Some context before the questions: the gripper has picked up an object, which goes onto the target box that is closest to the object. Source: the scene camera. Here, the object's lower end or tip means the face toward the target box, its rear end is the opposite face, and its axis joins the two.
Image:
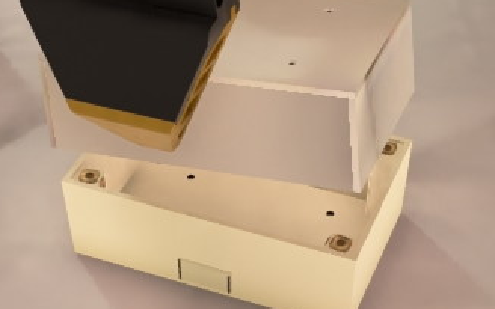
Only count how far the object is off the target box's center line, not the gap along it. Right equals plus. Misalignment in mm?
-1 mm
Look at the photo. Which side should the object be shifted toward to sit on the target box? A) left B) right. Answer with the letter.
B
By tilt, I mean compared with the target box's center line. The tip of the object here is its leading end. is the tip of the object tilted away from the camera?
no
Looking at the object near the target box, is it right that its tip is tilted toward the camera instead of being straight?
Yes
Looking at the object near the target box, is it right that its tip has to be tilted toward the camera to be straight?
No
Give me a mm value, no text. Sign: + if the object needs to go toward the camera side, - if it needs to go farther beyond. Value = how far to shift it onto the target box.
-3
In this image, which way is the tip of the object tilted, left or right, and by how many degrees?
Right, 3.6 degrees
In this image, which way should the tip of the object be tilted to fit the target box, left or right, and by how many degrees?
Left, 3.6 degrees
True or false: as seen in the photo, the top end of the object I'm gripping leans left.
True
